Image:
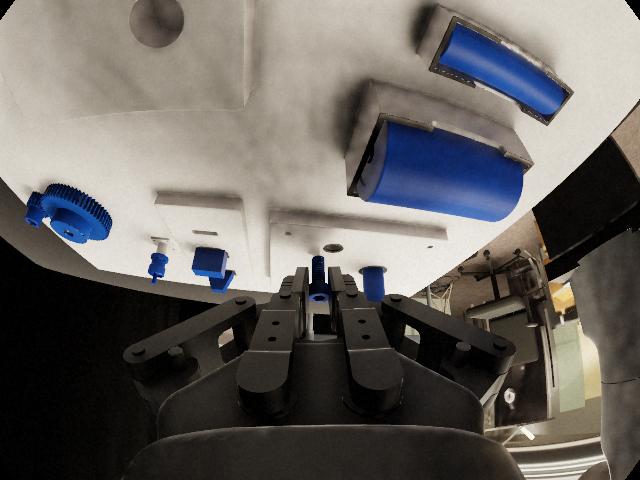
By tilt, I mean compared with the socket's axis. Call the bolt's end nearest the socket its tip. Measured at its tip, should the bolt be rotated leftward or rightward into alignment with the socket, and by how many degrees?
Rightward, 2.2°
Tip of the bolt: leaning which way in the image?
Left
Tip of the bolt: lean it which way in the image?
Right
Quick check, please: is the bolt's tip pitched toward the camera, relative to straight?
No
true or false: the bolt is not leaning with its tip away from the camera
false
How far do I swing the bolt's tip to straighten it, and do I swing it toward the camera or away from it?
10.9°, toward the camera
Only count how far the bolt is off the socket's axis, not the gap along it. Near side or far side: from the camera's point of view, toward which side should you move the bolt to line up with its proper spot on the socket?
Near side
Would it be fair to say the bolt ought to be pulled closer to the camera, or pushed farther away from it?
pulled
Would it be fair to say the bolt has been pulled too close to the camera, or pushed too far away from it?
pushed
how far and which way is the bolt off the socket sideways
9.6 mm left
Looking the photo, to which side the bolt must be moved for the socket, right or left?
Right
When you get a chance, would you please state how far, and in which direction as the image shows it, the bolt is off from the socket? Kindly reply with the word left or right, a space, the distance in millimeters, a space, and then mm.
left 9.6 mm
